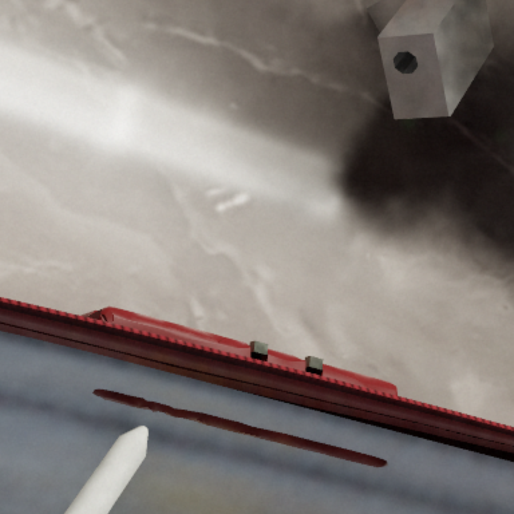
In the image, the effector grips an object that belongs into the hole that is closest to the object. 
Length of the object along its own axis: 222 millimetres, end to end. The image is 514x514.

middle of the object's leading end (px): (143, 429)
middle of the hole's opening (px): (405, 62)
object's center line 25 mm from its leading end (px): (96, 498)
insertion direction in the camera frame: [0.48, -0.46, 0.74]
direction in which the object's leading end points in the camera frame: [0.40, -0.34, 0.85]
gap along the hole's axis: 184 mm
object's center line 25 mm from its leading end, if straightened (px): (83, 513)
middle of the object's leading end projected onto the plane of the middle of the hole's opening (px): (418, 46)

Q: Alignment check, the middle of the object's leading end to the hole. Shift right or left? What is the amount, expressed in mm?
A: left, 3 mm

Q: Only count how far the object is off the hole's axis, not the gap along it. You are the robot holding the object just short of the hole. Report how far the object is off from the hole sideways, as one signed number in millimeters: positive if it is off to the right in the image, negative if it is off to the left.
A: +3 mm

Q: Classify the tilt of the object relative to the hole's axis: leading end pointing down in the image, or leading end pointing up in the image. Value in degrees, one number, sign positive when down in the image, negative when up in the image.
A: 10

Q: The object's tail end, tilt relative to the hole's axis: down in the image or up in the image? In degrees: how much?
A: up, 10°

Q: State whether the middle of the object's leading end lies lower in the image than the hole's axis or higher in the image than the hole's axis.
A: higher

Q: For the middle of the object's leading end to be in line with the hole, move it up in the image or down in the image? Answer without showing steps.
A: down

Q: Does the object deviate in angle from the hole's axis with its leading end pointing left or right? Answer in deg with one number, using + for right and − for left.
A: -5

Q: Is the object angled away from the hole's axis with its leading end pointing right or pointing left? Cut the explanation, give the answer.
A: left
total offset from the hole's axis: 6 mm
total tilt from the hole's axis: 11°
